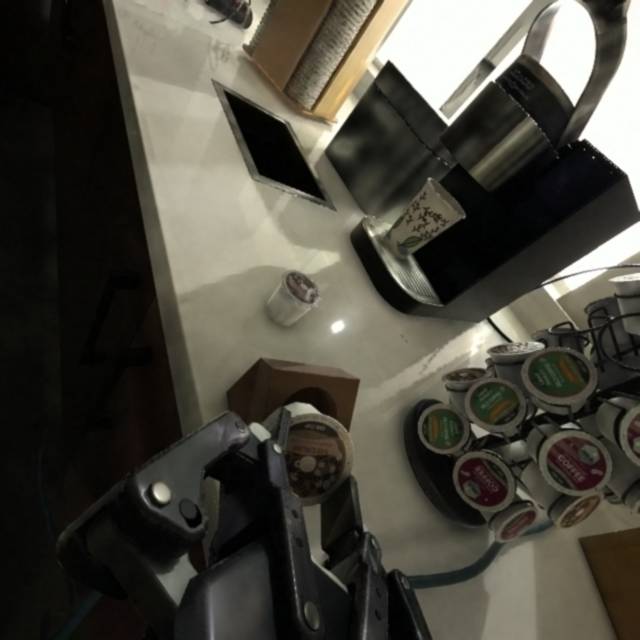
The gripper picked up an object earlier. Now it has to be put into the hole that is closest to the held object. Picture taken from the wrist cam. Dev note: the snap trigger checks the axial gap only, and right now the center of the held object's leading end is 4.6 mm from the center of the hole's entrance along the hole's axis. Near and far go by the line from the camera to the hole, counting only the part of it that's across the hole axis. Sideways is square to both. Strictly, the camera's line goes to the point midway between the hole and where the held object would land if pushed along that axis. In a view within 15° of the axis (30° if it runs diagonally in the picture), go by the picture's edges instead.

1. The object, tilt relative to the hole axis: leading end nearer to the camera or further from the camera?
further
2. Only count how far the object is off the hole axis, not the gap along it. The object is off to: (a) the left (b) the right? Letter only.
a
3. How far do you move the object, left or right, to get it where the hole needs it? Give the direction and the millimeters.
10 mm right
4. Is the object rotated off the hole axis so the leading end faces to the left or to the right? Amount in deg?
right, 7°
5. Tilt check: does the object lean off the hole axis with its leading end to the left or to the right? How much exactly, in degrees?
right, 7°
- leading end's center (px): [297, 429]
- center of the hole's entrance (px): [308, 418]
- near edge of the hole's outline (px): [289, 396]
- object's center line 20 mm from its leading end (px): [301, 441]
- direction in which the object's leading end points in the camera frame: [-0.20, -0.05, 0.98]
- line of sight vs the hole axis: 31°
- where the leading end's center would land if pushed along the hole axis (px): [294, 426]
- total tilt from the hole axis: 13°
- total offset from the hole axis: 11 mm
